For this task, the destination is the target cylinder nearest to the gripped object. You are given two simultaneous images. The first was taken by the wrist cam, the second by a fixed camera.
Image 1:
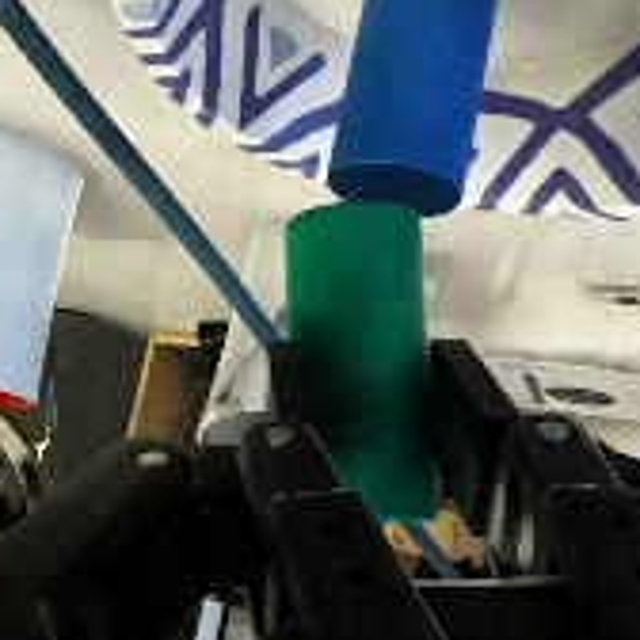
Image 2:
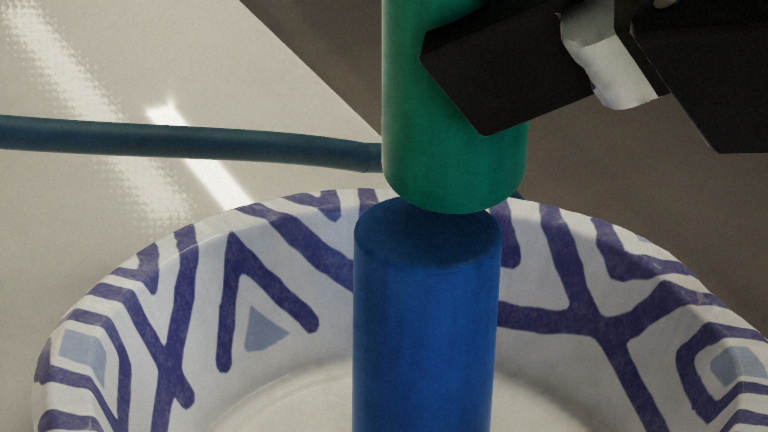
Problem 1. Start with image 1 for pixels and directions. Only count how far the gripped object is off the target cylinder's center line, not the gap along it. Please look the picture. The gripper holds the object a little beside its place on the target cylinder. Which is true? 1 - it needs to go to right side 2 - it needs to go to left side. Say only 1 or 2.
1
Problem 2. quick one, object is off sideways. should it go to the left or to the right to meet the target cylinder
to the right
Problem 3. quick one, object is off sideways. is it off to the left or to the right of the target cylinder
to the left
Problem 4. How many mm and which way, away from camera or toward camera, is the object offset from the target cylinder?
4.6 mm toward the camera.
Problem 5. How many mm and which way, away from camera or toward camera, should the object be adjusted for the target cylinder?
4.6 mm away from the camera.
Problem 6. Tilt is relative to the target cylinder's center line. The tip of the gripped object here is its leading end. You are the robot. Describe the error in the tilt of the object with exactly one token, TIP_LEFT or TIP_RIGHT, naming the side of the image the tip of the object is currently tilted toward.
TIP_LEFT
